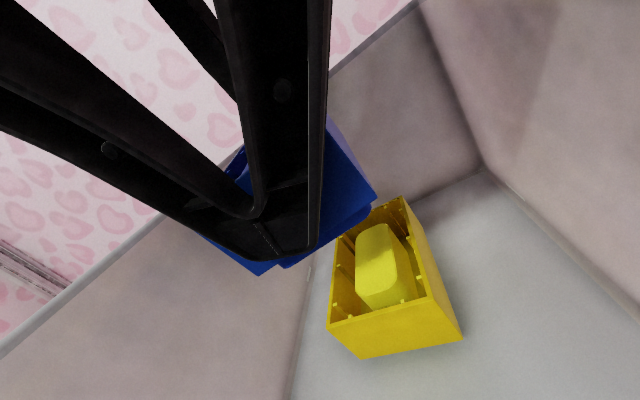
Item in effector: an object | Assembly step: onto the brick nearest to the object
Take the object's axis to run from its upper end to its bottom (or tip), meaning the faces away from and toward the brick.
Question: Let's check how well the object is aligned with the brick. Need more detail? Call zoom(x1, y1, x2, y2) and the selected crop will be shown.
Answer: zoom(210, 120, 490, 400)
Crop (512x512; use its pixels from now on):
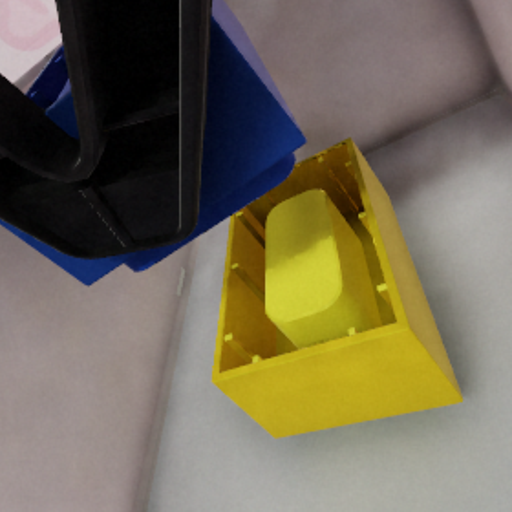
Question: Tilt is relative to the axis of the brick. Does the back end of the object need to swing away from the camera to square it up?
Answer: Yes
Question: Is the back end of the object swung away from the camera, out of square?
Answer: No
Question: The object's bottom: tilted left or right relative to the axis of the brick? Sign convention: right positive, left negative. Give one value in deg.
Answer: 3
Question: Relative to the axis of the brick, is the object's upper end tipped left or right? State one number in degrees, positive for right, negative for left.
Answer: -3
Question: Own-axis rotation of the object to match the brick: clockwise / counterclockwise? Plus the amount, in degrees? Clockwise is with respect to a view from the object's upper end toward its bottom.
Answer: clockwise, 10°
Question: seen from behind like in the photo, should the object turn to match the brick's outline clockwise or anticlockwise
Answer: clockwise
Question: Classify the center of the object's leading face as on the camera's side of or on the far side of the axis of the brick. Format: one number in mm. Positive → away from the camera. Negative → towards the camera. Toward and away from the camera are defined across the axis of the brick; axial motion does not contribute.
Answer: -0.9
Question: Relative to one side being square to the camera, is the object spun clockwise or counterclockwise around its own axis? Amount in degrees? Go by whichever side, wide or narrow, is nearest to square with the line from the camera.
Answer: clockwise, 17°
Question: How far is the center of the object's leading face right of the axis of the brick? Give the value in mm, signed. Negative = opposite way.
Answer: -2.0
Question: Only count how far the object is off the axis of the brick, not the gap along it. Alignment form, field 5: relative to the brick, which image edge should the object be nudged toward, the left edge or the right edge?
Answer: Right edge
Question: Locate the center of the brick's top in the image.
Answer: [292, 239]
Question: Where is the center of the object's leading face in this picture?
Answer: [200, 144]
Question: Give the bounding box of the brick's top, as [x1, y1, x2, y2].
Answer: [209, 135, 411, 384]
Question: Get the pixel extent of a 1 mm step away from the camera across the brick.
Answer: 3.4
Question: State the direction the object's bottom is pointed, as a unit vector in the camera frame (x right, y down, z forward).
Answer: [0.62, 0.66, 0.43]
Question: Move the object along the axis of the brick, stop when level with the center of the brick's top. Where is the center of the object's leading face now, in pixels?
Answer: [285, 248]
